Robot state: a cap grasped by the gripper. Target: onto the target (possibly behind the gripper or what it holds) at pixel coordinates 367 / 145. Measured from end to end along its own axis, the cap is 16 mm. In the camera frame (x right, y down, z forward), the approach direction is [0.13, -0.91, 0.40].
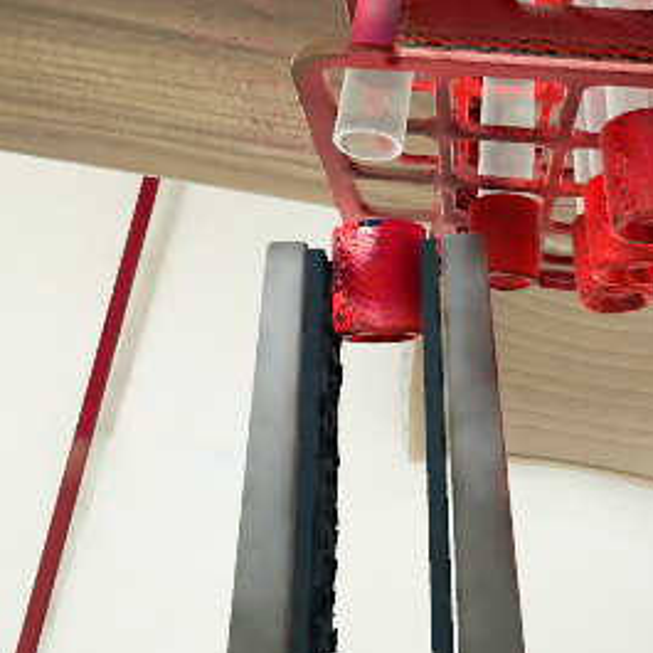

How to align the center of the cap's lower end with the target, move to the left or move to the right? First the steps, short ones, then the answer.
Leading end at [378, 230], target at [367, 145]
Gap along the axis ≈ 13.9 mm
Pushed straight on, it lands at [391, 149]
Its miss has a component of 23.4 px to the right
Scale that way ≈ 6.28 px/mm
Offset = 23.4 / 6.28 = 3.7 mm
Answer: left

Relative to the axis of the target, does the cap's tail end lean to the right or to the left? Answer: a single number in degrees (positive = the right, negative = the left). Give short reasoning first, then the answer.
Leading end at [378, 230]
10 mm back along its center line: [380, 295]
If it were straight, that would be at [369, 293]
The difference has a component of 11.4 px to the right
At about 6.74 px/mm, that's 11.4 / 6.74 = 1.7 mm
Its tail end leans asin(1.7 / 10) = 10° that way, so its leading end points to the left
Answer: 10

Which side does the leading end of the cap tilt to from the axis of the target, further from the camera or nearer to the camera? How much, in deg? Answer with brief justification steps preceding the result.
Leading end at [378, 230]
10 mm back along its center line: [380, 295]
If it were straight, that would be at [369, 293]
The difference has a component of 1.9 px further from the camera
At about 1.9 px/mm, that's 1.9 / 1.9 = 1.0 mm
Its tail end leans asin(1.0 / 10) = 6° that way, so its leading end points nearer to the camera
Answer: nearer, 6°

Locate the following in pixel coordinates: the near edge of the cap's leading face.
[382, 217]

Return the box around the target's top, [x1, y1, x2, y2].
[332, 128, 403, 161]

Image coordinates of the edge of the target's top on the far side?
[366, 161]

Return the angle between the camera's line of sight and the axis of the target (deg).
64°

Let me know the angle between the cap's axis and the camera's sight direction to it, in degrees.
76°

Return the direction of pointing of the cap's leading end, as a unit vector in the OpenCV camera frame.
[-0.03, -0.96, 0.29]
